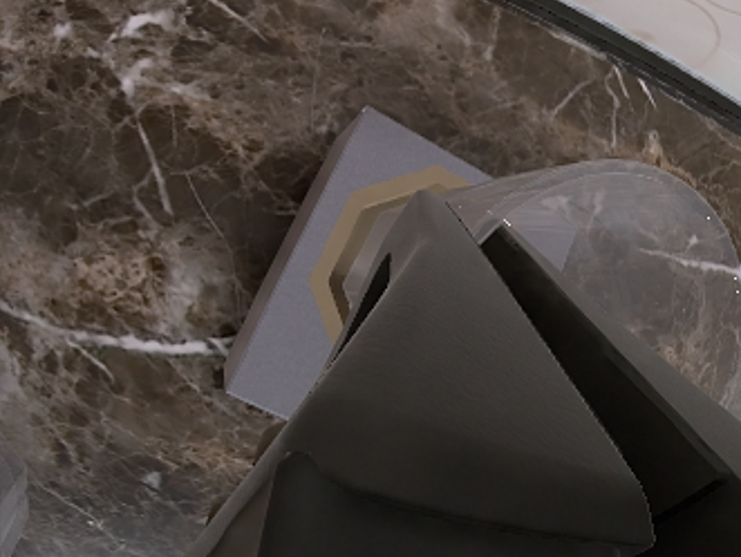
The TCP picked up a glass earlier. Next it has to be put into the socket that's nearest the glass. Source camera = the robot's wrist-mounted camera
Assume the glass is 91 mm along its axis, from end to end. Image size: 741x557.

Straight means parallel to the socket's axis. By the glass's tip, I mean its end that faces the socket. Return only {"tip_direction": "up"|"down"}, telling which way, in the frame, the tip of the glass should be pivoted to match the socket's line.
{"tip_direction": "down"}

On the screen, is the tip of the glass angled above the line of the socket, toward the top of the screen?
Yes
